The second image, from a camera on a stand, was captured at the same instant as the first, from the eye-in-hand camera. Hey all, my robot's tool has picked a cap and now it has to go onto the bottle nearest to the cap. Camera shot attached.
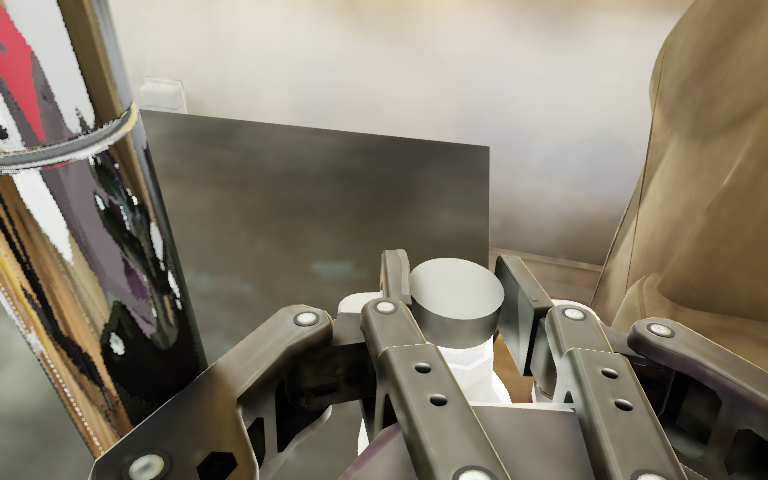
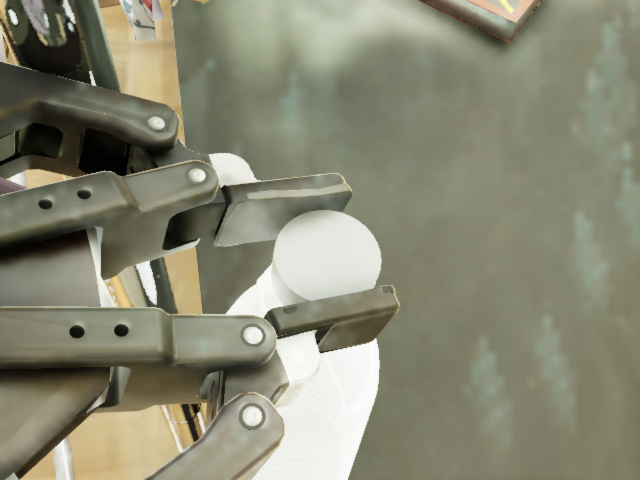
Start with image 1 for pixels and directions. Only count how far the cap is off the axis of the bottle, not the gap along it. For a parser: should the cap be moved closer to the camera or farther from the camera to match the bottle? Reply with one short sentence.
It should be moved closer to the camera.
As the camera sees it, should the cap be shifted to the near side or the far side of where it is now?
the near side
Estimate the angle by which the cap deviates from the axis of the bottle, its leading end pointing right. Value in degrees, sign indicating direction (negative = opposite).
-1
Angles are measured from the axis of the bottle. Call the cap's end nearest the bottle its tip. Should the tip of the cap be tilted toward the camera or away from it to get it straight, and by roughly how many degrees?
Away from the camera, 4°
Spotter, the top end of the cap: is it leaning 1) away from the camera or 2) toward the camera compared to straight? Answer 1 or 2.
1
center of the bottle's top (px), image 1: [455, 338]
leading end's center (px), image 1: [450, 315]
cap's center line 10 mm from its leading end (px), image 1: [454, 291]
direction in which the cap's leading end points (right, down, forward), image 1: [-0.06, 0.83, 0.56]
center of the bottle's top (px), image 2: [298, 290]
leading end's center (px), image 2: [322, 276]
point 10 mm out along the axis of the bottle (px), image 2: [299, 273]
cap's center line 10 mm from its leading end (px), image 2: [327, 259]
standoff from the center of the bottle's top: 2 mm
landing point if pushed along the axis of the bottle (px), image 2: [322, 279]
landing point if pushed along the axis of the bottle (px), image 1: [449, 320]
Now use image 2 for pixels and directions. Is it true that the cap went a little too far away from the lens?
Yes
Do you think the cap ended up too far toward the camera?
No
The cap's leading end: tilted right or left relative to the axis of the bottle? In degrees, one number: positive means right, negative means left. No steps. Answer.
-4
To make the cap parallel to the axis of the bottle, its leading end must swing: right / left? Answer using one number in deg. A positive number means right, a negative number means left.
4
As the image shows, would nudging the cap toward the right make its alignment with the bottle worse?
Yes
